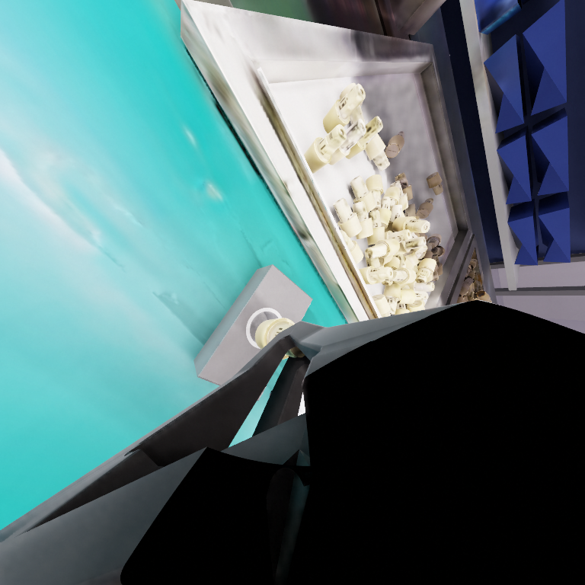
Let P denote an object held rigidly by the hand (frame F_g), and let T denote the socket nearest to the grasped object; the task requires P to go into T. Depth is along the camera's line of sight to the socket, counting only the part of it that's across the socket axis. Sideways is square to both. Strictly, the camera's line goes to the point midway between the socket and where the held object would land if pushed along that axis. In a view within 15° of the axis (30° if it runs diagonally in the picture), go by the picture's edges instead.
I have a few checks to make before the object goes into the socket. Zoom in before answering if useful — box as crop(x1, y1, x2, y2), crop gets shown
crop(220, 280, 320, 380)
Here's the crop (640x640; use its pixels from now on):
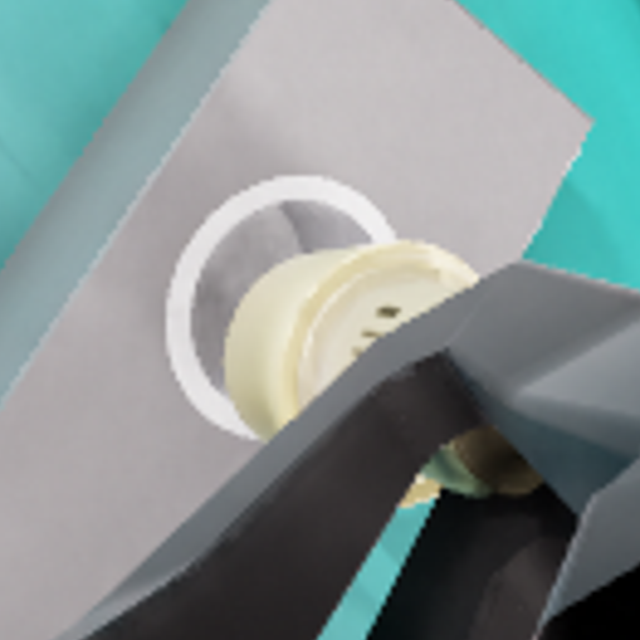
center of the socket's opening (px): (293, 306)
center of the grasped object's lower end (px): (318, 352)
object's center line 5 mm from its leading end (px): (337, 356)
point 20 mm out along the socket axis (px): (382, 341)
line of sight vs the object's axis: 22°
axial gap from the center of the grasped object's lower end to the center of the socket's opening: 8.5 mm
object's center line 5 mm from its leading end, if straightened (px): (340, 362)
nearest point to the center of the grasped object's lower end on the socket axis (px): (328, 320)
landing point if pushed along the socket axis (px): (284, 336)
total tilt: 7°
